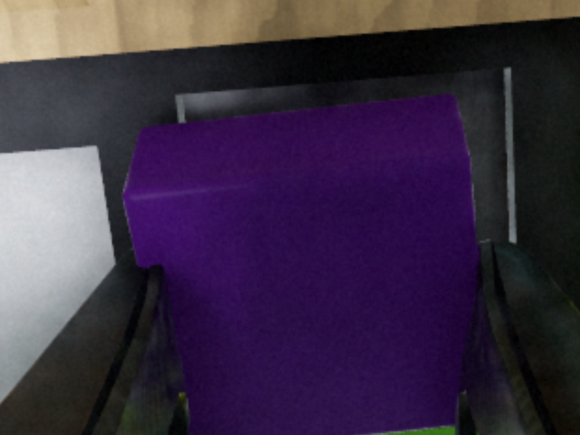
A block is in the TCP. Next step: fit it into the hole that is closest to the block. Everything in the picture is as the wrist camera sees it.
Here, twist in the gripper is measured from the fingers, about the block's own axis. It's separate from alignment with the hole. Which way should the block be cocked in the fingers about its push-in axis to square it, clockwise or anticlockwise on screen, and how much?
clockwise, 6°
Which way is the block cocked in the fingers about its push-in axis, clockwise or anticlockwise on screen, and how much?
anticlockwise, 6°
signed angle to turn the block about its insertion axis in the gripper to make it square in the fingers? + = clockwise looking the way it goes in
+6°
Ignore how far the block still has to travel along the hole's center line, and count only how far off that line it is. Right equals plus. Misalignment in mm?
-3.6 mm
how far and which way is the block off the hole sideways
3.6 mm left
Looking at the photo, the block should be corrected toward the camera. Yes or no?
No
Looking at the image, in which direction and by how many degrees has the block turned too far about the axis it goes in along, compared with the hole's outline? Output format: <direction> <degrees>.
counterclockwise 2
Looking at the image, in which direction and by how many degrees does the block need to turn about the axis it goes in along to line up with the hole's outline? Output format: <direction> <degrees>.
clockwise 2
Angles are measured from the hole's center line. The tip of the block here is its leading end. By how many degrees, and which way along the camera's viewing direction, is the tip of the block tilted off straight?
7° toward the camera
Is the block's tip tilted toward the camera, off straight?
Yes.
